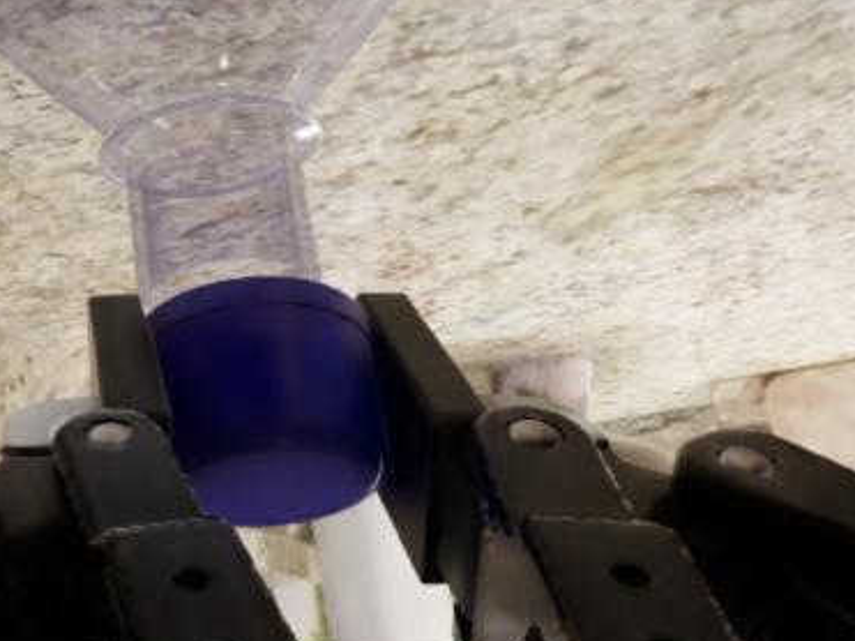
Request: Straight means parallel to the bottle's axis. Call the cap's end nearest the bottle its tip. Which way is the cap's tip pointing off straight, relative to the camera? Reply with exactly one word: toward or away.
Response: away
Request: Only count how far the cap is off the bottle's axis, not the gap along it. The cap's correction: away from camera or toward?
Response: Toward the camera.
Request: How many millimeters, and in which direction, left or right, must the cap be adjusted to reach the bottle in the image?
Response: 1.6 mm, left
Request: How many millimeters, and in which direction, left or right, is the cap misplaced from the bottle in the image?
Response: 1.6 mm, right
